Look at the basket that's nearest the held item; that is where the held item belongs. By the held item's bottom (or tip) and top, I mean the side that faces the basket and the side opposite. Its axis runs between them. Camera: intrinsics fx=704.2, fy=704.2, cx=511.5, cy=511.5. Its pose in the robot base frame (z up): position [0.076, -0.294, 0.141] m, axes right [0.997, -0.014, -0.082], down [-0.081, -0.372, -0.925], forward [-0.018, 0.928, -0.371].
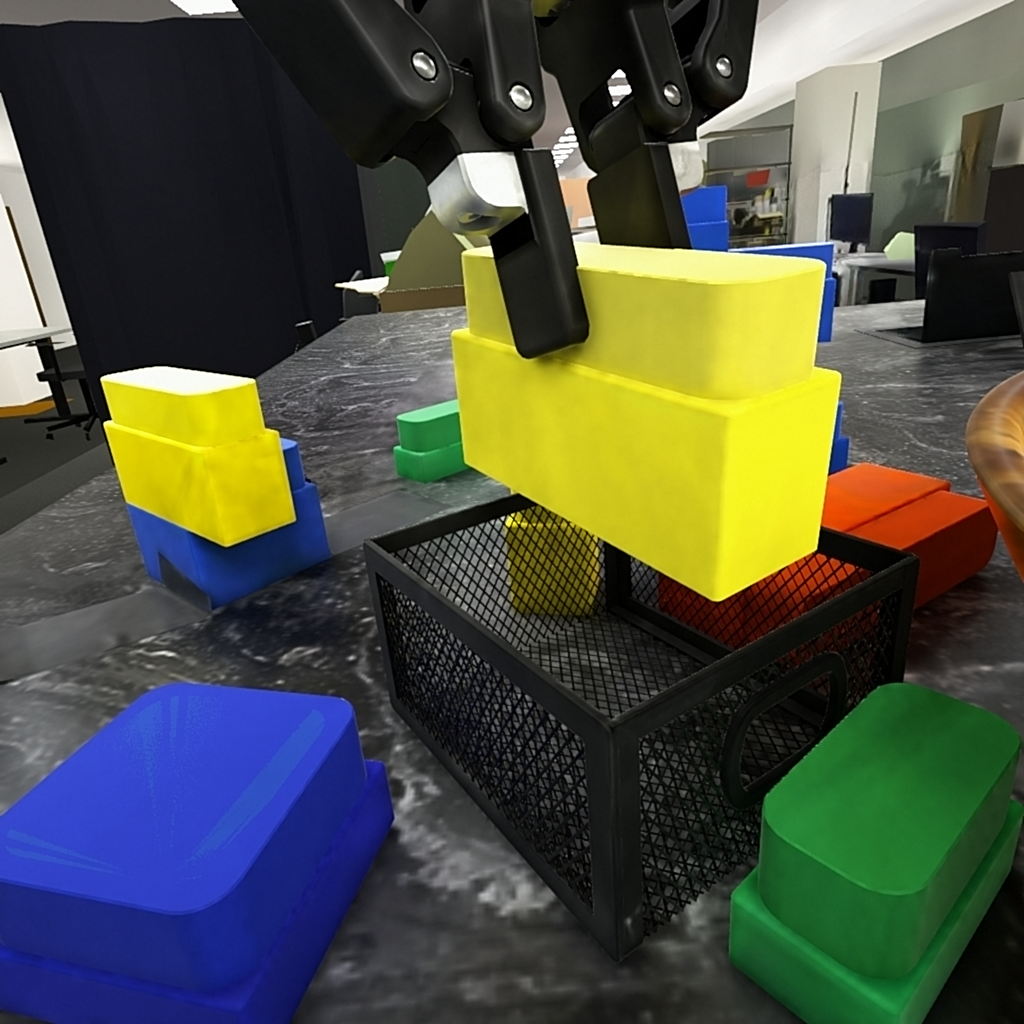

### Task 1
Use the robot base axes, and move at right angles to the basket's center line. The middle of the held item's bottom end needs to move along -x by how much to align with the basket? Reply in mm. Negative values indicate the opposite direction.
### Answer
-0.6
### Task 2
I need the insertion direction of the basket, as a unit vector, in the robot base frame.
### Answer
[0.00, 0.00, -1.00]
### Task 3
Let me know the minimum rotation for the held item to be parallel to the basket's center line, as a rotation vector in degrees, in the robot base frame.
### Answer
[-5, -1, 0]
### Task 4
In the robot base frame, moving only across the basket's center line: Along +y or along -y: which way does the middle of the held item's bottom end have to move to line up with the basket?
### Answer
+y
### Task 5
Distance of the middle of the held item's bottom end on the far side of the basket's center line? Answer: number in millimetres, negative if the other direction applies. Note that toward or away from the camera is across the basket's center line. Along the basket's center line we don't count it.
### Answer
-5.9
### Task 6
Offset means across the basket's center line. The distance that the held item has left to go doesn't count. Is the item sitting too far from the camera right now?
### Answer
No
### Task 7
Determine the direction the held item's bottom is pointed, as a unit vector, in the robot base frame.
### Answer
[-0.01, 0.08, -1.00]
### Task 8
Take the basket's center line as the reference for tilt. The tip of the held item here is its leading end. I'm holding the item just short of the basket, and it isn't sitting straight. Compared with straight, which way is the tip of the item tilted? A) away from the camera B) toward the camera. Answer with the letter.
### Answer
A
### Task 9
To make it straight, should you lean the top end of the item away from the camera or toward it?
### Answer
away
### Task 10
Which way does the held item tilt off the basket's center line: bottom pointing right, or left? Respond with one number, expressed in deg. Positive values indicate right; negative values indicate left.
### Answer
-1.2
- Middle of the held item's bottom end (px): (612, 498)
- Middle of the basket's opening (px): (613, 548)
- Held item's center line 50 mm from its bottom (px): (610, 293)
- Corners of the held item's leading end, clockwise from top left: (462, 462), (549, 435), (819, 549), (716, 604)
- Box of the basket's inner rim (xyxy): [369, 463, 910, 723]
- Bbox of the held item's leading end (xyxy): [462, 435, 819, 604]
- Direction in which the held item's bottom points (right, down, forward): [0.07, 0.89, 0.45]
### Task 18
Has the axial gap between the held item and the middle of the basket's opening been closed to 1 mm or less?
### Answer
No
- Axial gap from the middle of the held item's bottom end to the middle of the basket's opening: 16.6 mm
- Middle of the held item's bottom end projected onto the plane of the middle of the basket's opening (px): (614, 558)
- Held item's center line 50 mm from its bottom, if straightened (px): (605, 291)
